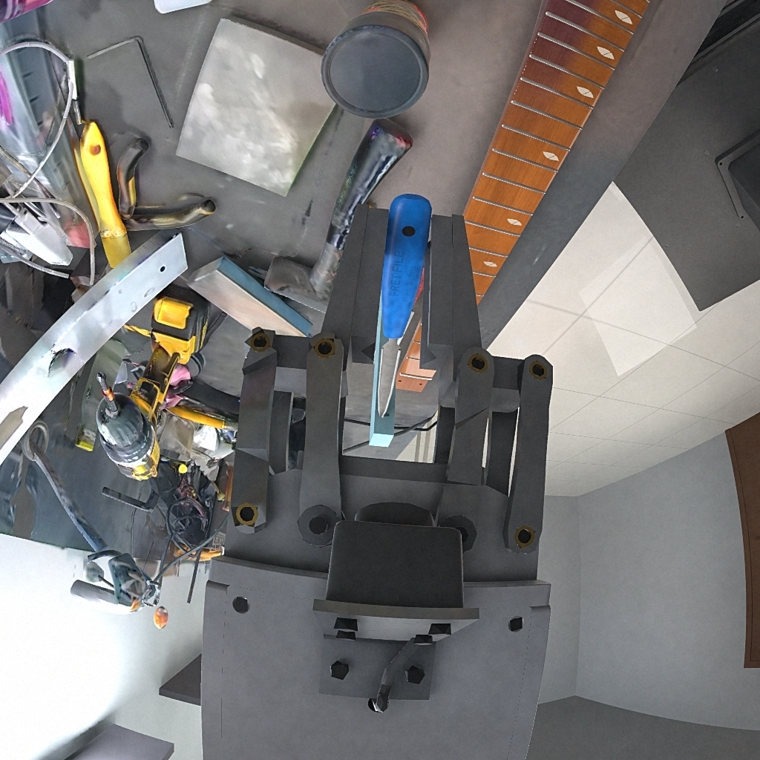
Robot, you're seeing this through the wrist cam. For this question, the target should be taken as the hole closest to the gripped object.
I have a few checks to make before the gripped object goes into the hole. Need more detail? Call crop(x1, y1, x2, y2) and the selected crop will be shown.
crop(310, 360, 410, 460)
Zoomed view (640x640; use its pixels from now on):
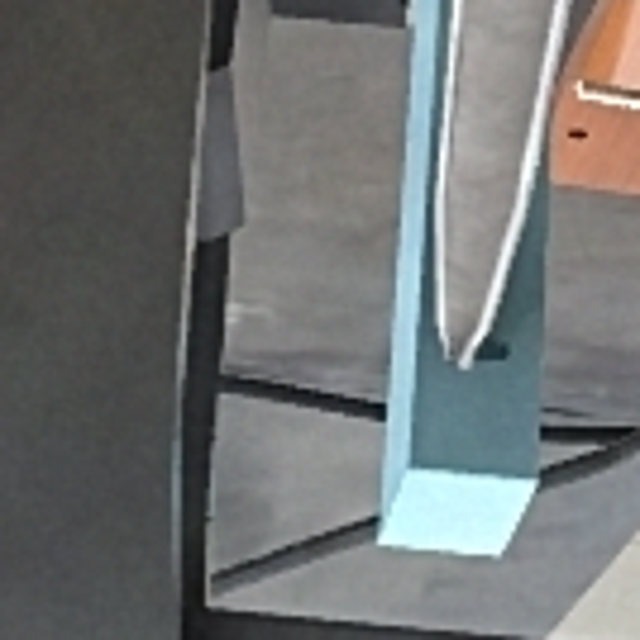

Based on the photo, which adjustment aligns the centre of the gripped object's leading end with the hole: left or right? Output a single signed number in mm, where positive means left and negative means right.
-1.4

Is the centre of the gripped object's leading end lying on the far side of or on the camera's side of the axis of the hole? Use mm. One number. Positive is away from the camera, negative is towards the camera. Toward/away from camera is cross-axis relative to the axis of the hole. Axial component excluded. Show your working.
Leading end at (459, 362), hole at (476, 349)
Gap along the axis ≈ 0.8 mm
Pushed straight in, it lands at (458, 364)
Its miss has a component of 21.3 px towards the camera
Scale that way ≈ 7.4 px/mm
Offset = 21.3 / 7.4 = 2.9 mm
Final answer: -2.9

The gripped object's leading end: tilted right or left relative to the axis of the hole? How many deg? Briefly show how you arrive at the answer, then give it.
Leading end at (459, 362)
50 mm back along its center line: (486, 174)
If it were straight, that would be at (529, 180)
The difference has a component of 42.7 px left
At about 9.62 px/mm, that's 42.7 / 9.62 = 4.4 mm
Its rear end leans asin(4.4 / 50) = 5° that way, so its leading end points right
Final answer: 5 deg right
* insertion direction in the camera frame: [-0.14, 0.46, 0.87]
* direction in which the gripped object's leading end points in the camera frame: [-0.05, 0.48, 0.88]
